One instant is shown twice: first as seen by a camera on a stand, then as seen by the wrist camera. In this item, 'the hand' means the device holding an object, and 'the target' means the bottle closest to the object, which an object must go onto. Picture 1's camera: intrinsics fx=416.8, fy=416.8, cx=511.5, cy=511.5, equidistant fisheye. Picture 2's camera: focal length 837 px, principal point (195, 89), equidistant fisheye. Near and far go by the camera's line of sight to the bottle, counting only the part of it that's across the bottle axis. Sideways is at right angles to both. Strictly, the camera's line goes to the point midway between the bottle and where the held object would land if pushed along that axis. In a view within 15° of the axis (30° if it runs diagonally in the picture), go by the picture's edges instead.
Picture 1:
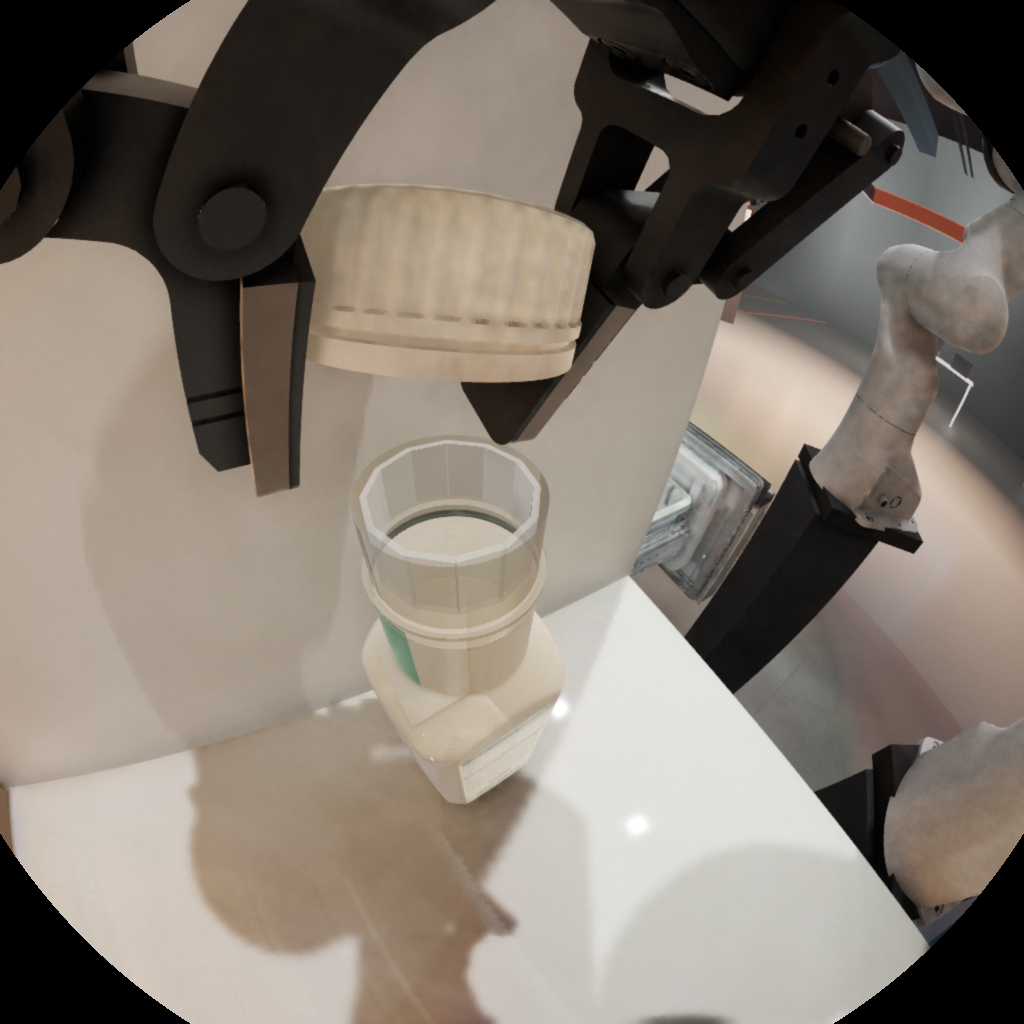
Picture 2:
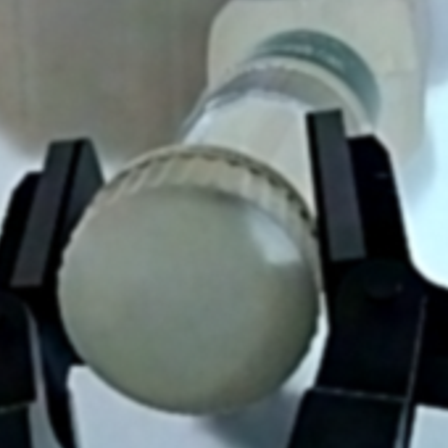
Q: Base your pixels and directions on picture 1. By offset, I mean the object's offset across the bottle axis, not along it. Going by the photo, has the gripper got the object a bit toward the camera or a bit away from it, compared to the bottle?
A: A bit toward the camera, 3 mm.

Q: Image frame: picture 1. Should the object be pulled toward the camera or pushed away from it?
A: pushed

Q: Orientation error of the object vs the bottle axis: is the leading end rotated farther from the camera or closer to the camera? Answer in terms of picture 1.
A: closer

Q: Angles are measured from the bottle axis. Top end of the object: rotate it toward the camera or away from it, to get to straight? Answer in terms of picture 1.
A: Toward

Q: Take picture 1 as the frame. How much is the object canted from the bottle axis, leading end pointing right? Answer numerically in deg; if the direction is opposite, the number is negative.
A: -7

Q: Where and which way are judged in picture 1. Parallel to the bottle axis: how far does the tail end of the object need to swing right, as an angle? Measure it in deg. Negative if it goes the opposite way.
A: -7
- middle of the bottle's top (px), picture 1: (450, 491)
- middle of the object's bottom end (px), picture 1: (429, 337)
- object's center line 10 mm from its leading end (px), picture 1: (437, 269)
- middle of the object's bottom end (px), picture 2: (201, 259)
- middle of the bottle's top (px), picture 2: (261, 181)
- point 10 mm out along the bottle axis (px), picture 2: (250, 200)
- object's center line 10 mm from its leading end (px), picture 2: (193, 284)
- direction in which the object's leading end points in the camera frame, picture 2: [0.12, -0.20, 0.97]
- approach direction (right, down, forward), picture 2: [0.28, -0.26, 0.92]
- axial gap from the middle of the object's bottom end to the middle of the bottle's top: 32 mm
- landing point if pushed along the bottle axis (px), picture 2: (244, 189)
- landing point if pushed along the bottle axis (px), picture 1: (437, 502)

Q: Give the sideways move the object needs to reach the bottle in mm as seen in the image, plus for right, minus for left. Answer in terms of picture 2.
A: +2 mm
